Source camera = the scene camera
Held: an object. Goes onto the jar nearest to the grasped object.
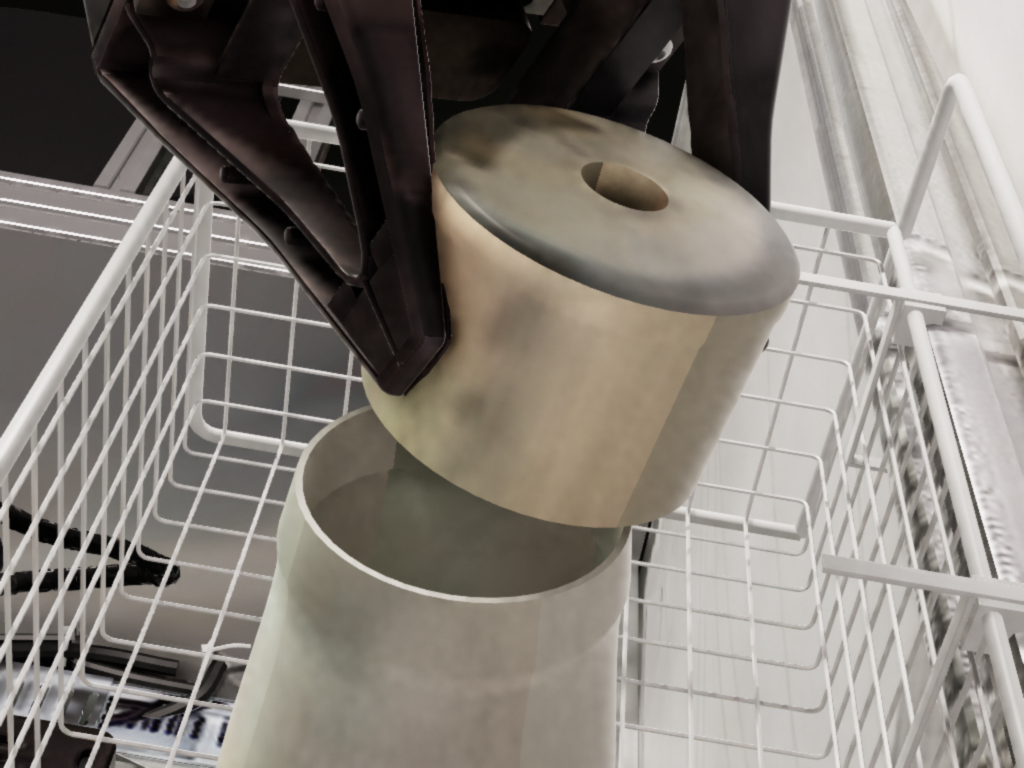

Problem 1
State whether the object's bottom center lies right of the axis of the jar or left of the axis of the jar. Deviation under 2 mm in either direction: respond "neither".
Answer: right
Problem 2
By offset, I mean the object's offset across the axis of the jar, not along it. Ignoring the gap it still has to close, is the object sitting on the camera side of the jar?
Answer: No
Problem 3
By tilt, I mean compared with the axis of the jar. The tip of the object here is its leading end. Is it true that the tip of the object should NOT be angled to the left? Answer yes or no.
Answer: yes
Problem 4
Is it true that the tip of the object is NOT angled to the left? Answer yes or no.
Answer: no
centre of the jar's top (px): [466, 489]
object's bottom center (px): [533, 409]
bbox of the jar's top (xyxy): [295, 394, 633, 602]
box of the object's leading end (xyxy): [360, 307, 699, 527]
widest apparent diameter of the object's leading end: 357 px
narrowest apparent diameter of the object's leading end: 187 px
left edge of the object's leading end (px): [363, 351]
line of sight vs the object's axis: 59°
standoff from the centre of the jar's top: 7 mm
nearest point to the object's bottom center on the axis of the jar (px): [473, 450]
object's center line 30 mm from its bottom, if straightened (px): [572, 219]
